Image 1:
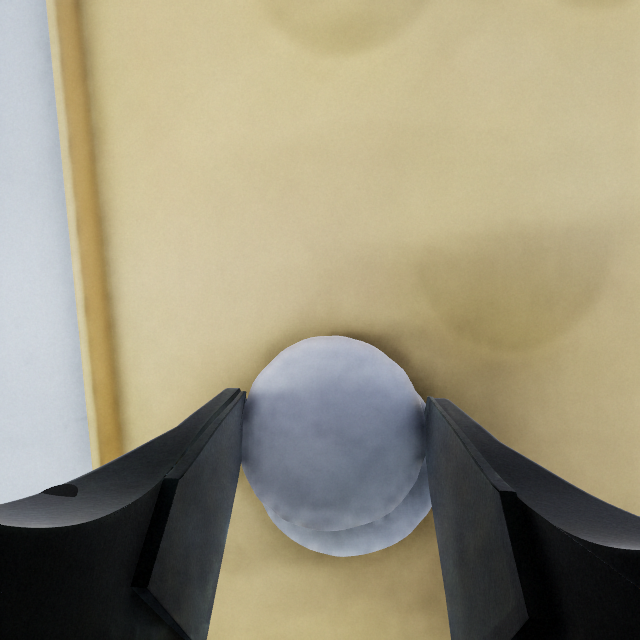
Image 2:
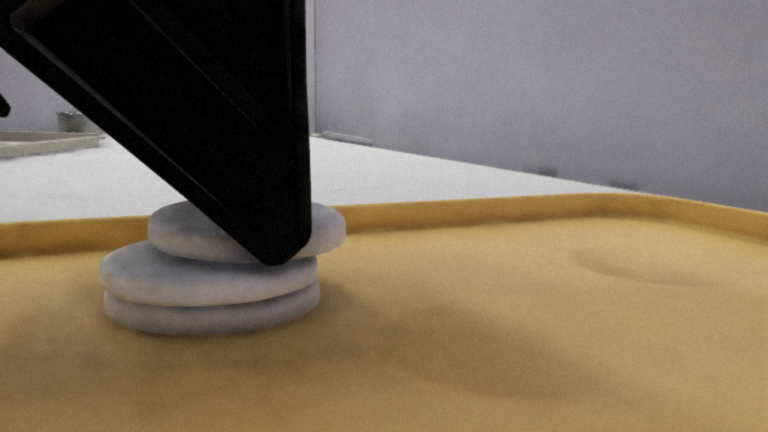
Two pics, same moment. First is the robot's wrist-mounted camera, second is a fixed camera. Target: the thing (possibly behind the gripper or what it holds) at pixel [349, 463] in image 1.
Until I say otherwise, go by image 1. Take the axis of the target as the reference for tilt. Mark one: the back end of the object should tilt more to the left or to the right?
left
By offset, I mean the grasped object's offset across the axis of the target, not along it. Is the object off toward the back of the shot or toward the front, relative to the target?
Toward the front
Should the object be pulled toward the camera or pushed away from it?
pushed
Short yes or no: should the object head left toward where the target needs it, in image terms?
No
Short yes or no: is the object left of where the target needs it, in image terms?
Yes
